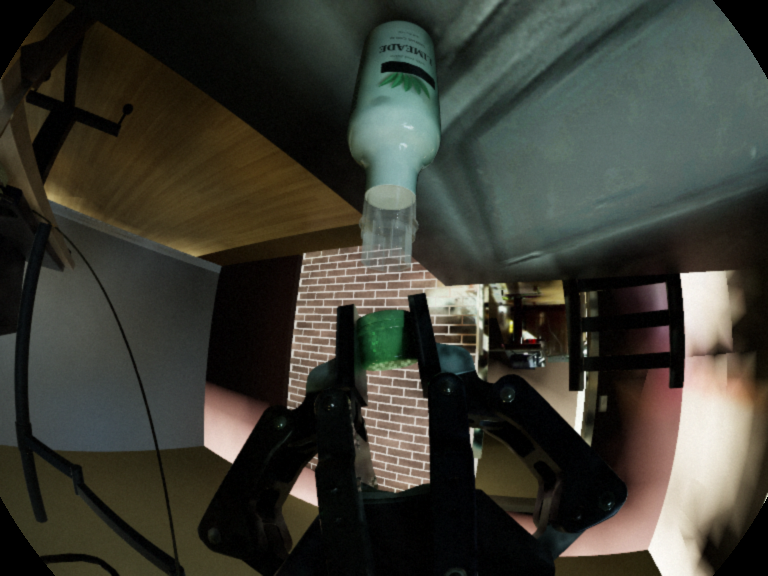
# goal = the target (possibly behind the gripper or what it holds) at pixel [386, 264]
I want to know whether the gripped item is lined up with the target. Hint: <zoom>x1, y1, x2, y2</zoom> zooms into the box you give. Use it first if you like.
<zoom>270, 230, 460, 420</zoom>
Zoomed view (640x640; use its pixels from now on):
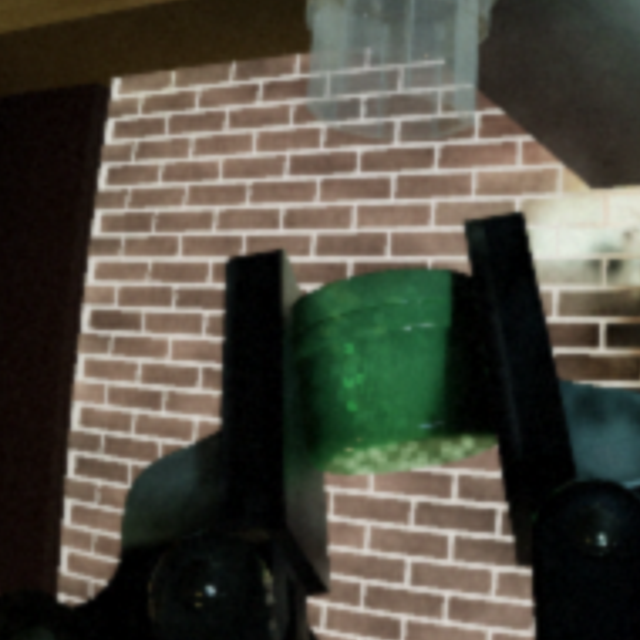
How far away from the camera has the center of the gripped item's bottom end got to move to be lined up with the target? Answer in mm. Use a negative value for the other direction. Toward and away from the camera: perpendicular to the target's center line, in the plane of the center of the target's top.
-8.5
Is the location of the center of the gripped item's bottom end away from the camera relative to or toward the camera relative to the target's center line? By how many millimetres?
Away, 8.5 mm
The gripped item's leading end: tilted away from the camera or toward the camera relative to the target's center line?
Away
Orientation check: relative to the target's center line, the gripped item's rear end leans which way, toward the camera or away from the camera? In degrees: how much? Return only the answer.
Toward, 12 degrees
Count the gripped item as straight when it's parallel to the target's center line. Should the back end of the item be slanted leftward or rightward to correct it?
It should be slanted leftward.
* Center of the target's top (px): (391, 116)
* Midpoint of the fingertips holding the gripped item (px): (385, 278)
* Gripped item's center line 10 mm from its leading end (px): (396, 379)
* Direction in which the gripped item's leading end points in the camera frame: [-0.14, -0.90, 0.41]
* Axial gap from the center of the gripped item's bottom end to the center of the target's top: 21.8 mm
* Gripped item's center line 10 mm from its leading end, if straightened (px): (380, 382)
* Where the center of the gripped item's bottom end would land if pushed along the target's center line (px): (395, 136)
